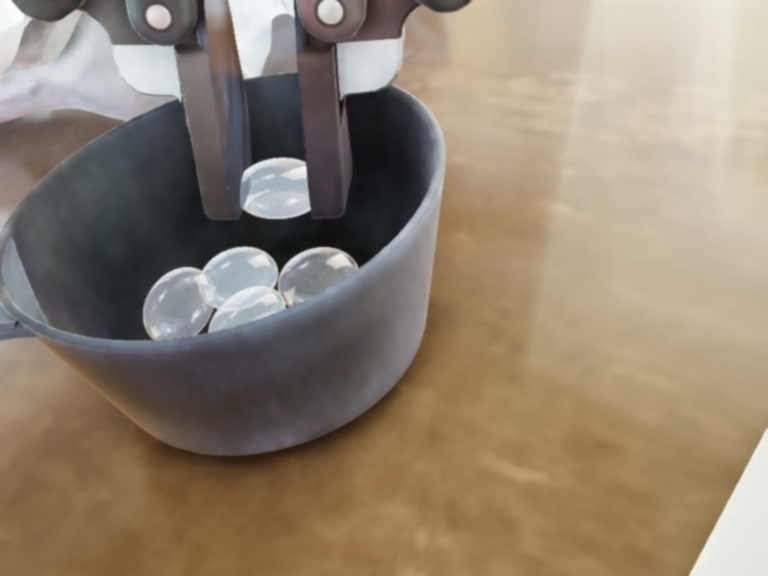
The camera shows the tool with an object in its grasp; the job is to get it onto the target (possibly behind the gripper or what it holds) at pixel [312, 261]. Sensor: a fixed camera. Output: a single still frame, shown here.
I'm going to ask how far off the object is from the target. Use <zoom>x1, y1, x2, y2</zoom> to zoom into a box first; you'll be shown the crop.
<zoom>220, 100, 430, 310</zoom>
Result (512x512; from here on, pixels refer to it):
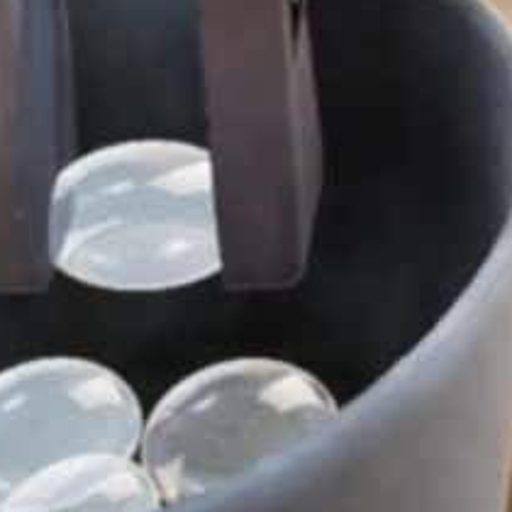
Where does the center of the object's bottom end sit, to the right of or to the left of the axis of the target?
left
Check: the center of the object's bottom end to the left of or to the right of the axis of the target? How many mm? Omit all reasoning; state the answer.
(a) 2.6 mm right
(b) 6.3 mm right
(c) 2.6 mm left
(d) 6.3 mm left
c
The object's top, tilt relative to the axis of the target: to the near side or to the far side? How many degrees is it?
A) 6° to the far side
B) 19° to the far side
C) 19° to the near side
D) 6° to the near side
A
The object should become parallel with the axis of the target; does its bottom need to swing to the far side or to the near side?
far side
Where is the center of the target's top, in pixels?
(225, 393)
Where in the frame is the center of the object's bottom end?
(150, 252)
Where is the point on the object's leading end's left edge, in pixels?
(48, 266)
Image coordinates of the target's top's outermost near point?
(237, 429)
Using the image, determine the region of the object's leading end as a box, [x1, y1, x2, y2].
[48, 207, 253, 301]
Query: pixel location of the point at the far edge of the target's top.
(214, 358)
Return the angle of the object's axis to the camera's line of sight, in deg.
63°
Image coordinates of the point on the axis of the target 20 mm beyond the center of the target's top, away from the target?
(170, 217)
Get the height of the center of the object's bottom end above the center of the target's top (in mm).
17.3 mm
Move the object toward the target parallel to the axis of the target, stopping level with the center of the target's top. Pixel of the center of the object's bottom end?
(199, 402)
